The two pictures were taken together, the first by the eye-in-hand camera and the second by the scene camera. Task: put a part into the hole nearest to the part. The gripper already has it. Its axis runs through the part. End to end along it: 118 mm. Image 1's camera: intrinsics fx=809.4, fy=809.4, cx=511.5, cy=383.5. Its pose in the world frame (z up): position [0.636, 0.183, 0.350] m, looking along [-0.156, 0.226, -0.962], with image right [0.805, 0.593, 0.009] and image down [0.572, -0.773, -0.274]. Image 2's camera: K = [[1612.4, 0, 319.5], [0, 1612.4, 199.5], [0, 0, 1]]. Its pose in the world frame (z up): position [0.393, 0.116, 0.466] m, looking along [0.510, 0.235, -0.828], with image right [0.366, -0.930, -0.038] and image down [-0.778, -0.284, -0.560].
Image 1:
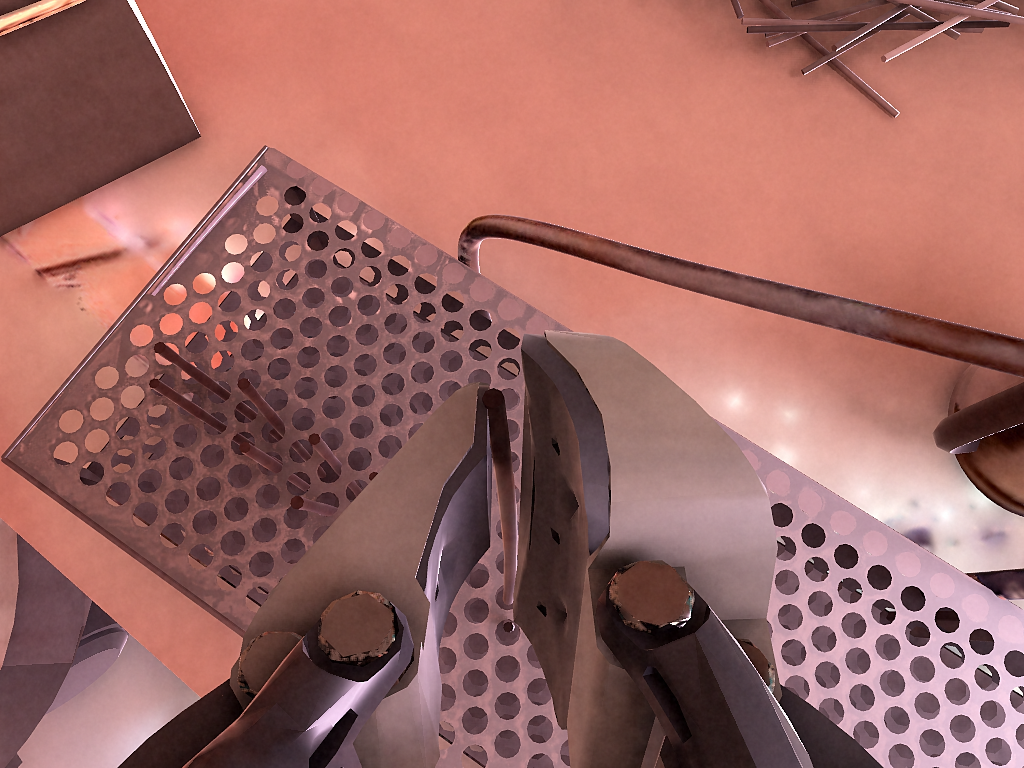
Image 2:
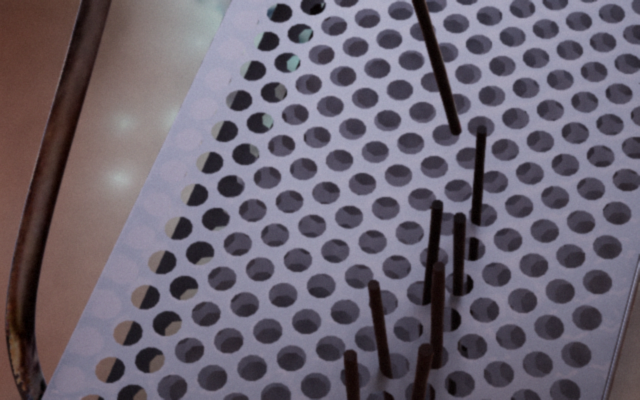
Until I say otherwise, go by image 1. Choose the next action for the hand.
Tilt the part's top 12° down in the image, pivoting on its bottom. Then slide it straight in.
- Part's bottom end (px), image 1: (508, 599)
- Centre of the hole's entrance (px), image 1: (507, 597)
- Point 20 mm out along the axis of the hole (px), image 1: (508, 595)
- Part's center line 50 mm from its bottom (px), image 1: (504, 543)
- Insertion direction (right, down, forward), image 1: [-0.01, 0.27, 0.96]
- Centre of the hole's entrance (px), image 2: (446, 224)
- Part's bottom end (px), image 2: (456, 131)
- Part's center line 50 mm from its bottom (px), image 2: (421, 21)
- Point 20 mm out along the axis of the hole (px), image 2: (448, 183)
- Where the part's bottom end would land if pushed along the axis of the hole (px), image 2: (451, 222)
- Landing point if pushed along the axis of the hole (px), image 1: (507, 602)

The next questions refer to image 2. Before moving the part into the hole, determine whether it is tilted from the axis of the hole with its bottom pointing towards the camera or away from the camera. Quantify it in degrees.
Away, 5°

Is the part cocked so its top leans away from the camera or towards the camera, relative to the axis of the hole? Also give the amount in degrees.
Towards, 5°
